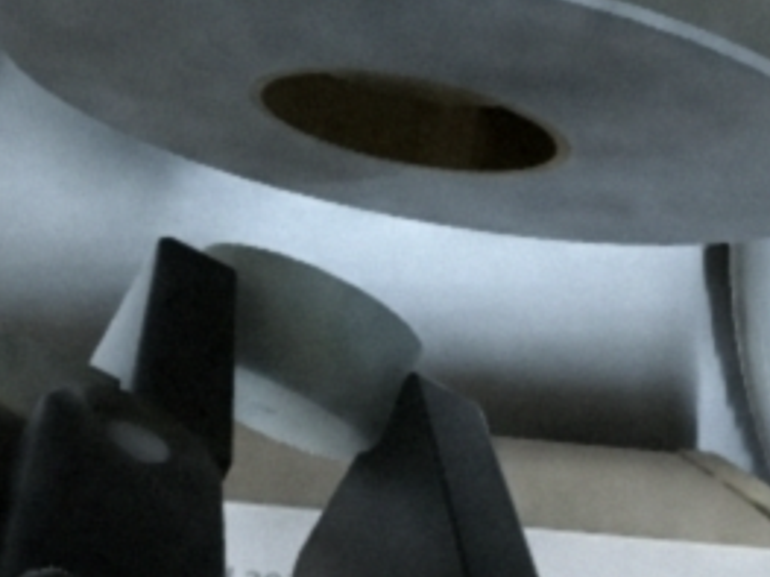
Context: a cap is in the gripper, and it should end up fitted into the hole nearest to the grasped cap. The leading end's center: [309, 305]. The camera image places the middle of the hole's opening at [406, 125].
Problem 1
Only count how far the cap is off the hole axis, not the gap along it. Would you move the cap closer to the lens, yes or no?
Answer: Yes

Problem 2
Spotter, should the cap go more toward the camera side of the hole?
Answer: Yes

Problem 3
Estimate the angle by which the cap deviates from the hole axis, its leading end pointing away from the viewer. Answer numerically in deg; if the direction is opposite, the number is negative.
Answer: 9

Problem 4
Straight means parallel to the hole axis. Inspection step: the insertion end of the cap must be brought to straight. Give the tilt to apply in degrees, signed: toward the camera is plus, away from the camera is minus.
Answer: 9°

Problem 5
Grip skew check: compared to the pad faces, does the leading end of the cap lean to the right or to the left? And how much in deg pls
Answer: 1° right

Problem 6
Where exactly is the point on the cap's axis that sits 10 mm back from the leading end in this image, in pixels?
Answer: [265, 407]

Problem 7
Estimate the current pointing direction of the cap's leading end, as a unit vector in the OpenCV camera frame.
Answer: [0.42, -0.80, 0.43]

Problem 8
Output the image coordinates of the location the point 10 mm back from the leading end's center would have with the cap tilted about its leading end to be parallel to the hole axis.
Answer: [286, 417]

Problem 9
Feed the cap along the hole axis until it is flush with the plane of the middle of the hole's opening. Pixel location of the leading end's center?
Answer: [338, 158]

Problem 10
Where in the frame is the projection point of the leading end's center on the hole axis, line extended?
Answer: [375, 289]
